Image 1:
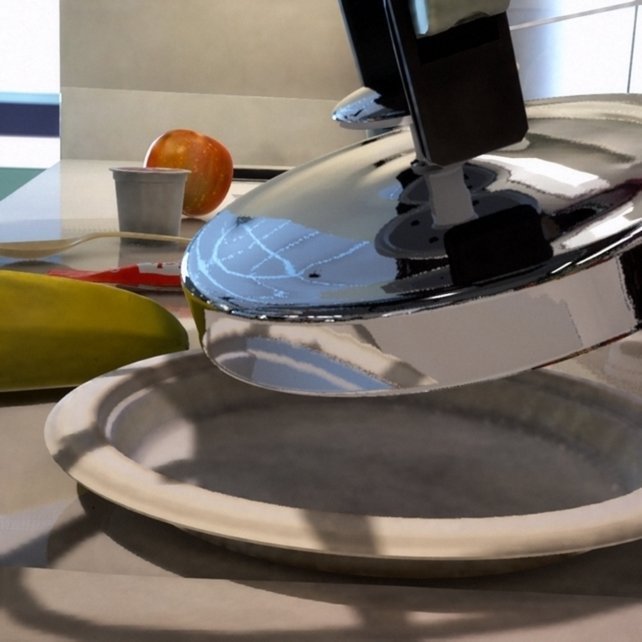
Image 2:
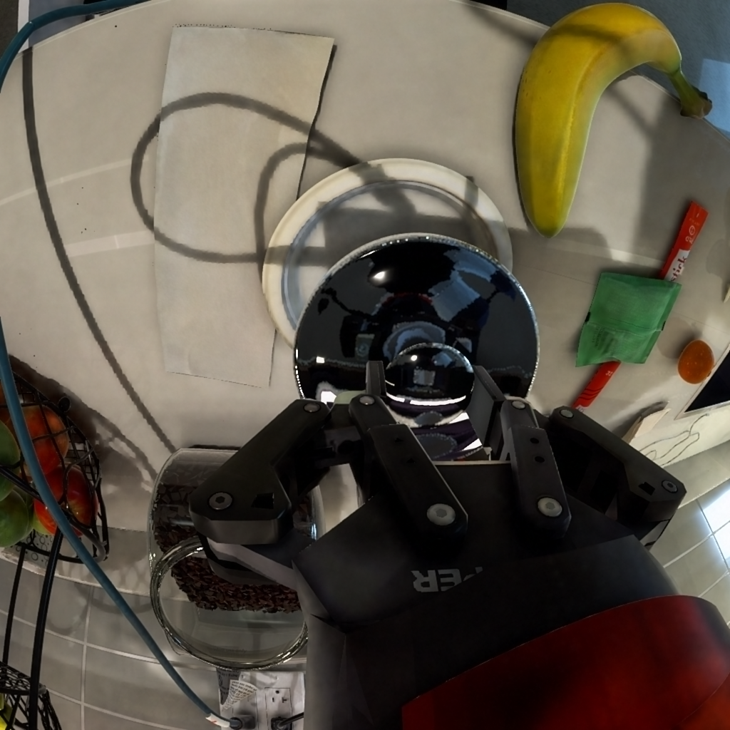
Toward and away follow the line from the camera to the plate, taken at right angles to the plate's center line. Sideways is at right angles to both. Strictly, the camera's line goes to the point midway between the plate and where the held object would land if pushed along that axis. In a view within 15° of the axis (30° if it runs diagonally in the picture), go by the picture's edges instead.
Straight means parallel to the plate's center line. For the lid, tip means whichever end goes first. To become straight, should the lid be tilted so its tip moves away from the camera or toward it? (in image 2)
It should be tilted so its tip moves toward the camera.
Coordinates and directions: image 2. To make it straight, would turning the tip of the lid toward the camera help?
Yes
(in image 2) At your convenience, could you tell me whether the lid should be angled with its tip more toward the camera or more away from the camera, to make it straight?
Toward
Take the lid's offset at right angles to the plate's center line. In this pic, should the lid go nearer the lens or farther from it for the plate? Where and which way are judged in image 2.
Nearer
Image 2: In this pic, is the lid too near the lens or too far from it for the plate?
Too far
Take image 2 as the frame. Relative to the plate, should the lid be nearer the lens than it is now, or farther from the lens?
Nearer
